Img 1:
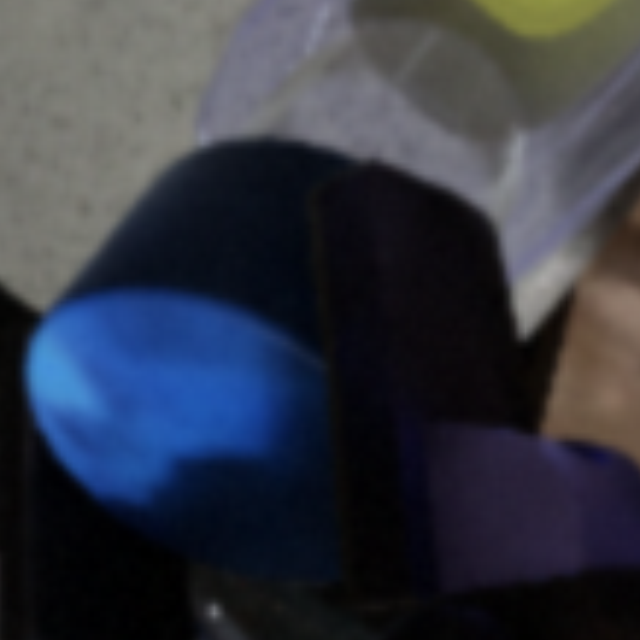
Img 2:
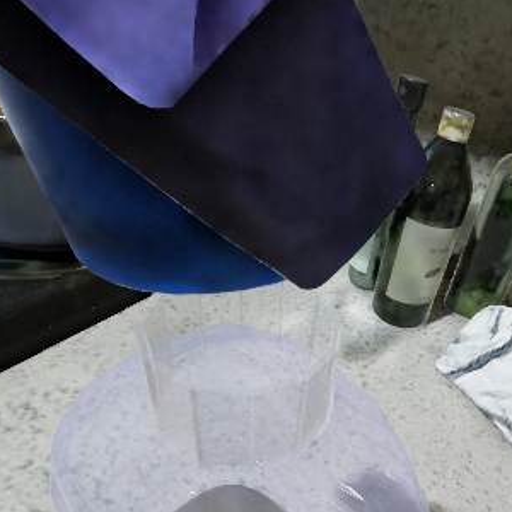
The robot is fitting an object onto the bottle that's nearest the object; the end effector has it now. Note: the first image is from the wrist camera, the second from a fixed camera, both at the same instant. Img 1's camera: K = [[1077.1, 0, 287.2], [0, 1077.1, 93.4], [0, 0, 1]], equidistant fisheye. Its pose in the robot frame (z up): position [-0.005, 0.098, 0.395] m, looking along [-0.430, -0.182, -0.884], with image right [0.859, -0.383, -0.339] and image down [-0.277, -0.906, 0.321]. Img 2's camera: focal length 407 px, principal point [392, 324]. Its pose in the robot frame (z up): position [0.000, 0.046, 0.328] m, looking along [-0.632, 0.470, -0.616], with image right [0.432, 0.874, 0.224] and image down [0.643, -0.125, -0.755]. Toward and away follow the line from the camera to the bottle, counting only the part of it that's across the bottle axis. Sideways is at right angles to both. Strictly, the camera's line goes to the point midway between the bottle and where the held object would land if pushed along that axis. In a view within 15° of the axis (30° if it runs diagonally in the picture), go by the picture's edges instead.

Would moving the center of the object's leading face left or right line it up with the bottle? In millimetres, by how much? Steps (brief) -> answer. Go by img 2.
Leading end at [233, 223], bottle at [247, 320]
Gap along the axis ≈ 19.0 mm
Pushed straight on, it lands at [235, 315]
Its miss has a component of 11.8 px left
Scale that way ≈ 5.7 px/mm
Offset = 11.8 / 5.7 = 2.1 mm
=> 2.1 mm right
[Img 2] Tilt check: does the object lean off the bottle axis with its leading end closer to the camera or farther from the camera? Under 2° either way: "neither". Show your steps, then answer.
If it were straight, the object would be seen about 62° from end-on
It's seen about 66° from end-on
Its back end leans 66 - 62 = 4° farther from the camera, so its leading end points closer to the camera
=> Closer
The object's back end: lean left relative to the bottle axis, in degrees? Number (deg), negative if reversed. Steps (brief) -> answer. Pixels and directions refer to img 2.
Leading end at [233, 223]
10 mm back along its center line: [219, 158]
If it were straight, that would be at [232, 160]
The difference has a component of 13.3 px left
At about 7.6 px/mm, that's 13.3 / 7.6 = 1.8 mm
Its back end leans asin(1.8 / 10) = 10° that way, so its leading end points right
=> 10
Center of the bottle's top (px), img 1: [359, 202]
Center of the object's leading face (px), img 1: [305, 288]
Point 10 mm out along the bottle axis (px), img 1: [335, 237]
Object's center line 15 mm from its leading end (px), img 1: [255, 378]
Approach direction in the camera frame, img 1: [0.34, -0.32, 0.88]
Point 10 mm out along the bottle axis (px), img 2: [247, 275]
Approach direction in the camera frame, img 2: [-0.22, 0.76, 0.62]
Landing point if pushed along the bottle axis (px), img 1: [353, 218]
